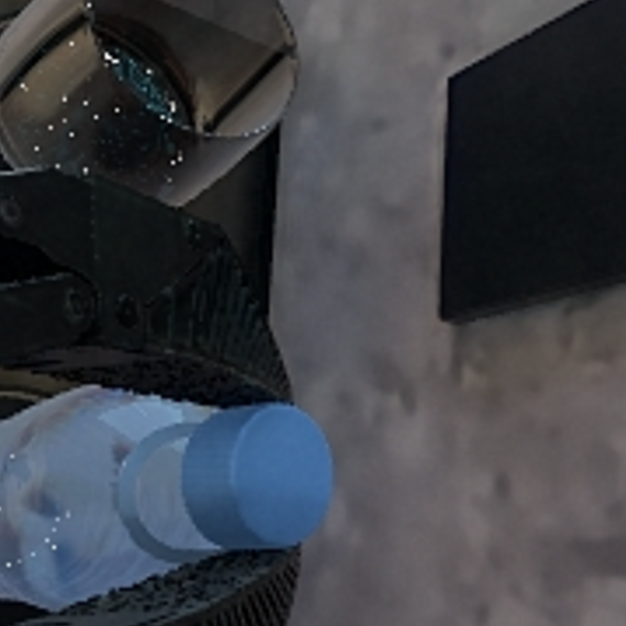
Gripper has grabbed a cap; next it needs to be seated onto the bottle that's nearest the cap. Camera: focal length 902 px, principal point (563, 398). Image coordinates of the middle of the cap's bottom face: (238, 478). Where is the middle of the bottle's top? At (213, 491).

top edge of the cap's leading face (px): (233, 408)
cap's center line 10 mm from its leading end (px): (273, 475)
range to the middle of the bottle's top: 21.1 cm
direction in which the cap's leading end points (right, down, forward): [-0.89, 0.10, 0.44]
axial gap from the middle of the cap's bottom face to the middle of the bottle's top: 7.0 mm
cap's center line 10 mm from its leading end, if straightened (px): (260, 476)
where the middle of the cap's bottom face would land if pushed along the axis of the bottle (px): (223, 480)
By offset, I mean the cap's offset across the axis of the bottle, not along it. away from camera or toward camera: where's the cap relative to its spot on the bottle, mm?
away from camera, 2.5 mm
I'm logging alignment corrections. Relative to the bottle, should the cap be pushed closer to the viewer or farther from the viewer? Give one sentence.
It should be pushed closer to the viewer.
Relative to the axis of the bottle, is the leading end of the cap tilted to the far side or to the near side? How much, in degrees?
18 deg to the near side
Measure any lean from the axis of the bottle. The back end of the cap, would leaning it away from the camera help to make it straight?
No
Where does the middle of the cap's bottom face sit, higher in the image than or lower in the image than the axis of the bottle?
higher
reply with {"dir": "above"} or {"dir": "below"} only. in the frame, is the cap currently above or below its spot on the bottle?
{"dir": "above"}
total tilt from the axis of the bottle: 18 deg
